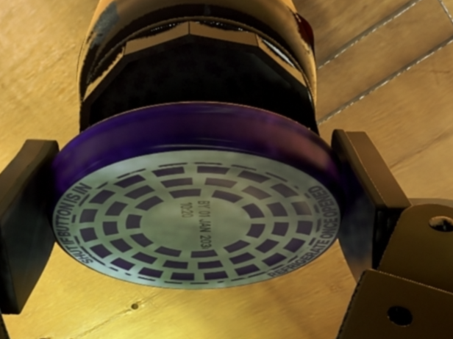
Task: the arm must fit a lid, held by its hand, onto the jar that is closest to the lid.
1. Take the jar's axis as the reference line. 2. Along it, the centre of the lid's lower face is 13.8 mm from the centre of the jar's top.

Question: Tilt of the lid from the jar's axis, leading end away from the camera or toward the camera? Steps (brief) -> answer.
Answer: If it were straight, the lid would be seen about 37° from end-on
It's seen about 58° from end-on
Its tail end leans 58 - 37 = 21° away from the camera, so its leading end points toward the camera
Answer: toward

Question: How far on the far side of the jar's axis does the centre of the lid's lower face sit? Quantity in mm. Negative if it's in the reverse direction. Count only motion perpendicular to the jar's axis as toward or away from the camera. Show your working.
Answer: Leading end at (195, 195), jar at (197, 149)
Gap along the axis ≈ 13.8 mm
Pushed straight on, it lands at (194, 162)
Its miss has a component of 12.9 px away from the camera
Scale that way ≈ 3.37 px/mm
Offset = 12.9 / 3.37 = 3.8 mm
Answer: 3.8

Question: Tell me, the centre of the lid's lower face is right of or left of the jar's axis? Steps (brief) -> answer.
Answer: Leading end at (195, 195), jar at (197, 149)
Gap along the axis ≈ 13.8 mm
Pushed straight on, it lands at (194, 162)
Its miss has a component of 3.6 px left
Scale that way ≈ 4.02 px/mm
Offset = 3.6 / 4.02 = 0.9 mm
Answer: left

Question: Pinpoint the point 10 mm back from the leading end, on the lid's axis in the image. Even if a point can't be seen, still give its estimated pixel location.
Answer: (195, 234)

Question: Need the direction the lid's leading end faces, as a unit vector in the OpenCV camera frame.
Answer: [0.00, -0.80, 0.60]

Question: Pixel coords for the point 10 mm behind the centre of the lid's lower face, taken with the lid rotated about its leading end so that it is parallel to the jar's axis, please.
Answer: (195, 223)
